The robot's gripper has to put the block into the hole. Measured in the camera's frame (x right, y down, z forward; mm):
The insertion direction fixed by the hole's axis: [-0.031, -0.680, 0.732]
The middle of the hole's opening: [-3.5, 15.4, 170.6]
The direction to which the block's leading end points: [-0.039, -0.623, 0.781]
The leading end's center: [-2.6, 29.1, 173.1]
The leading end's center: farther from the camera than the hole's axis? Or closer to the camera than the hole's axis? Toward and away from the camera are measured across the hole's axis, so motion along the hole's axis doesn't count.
farther
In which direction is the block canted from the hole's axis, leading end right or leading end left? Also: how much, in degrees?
0.5 degrees left
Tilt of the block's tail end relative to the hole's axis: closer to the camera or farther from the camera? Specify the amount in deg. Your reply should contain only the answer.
4.3 degrees closer
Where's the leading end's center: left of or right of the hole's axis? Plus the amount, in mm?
0.6 mm right
